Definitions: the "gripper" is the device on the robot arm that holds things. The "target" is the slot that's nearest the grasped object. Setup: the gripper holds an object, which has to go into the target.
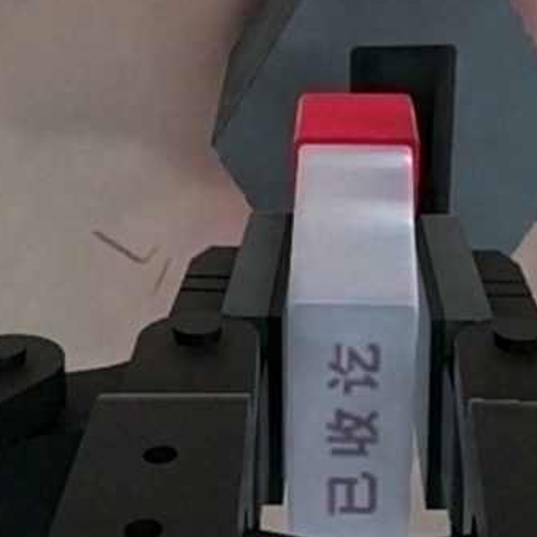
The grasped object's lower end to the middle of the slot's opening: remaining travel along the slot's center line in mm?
22.9 mm
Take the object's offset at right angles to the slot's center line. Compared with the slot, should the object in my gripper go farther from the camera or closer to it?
It should go farther from the camera.
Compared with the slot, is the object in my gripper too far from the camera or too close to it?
It's too close to the camera.
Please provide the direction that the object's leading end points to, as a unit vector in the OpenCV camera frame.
[0.05, -0.28, 0.96]
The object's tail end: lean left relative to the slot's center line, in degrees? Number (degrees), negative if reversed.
1
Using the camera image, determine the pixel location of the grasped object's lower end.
[352, 205]
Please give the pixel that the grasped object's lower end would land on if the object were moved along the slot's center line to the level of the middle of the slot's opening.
[348, 147]
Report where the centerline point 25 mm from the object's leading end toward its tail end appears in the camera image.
[352, 276]
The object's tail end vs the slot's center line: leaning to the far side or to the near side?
near side
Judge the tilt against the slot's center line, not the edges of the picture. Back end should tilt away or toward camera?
away
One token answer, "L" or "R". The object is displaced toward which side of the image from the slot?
L
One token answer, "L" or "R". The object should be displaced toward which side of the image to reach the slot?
R
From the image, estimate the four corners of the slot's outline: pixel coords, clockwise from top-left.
[350, 44], [457, 44], [447, 244], [347, 244]
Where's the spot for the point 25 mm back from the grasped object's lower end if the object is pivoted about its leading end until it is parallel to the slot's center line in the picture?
[358, 287]
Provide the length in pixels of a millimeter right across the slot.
5.6
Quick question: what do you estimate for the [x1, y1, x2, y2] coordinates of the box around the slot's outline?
[347, 44, 457, 244]
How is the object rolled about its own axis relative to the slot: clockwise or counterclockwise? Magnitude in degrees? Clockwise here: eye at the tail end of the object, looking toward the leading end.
1 degree clockwise
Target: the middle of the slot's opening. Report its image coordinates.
[400, 147]
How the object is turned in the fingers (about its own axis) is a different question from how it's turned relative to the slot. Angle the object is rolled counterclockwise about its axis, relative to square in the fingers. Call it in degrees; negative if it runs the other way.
-1
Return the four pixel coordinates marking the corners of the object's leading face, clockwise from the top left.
[299, 91], [411, 93], [403, 313], [297, 310]
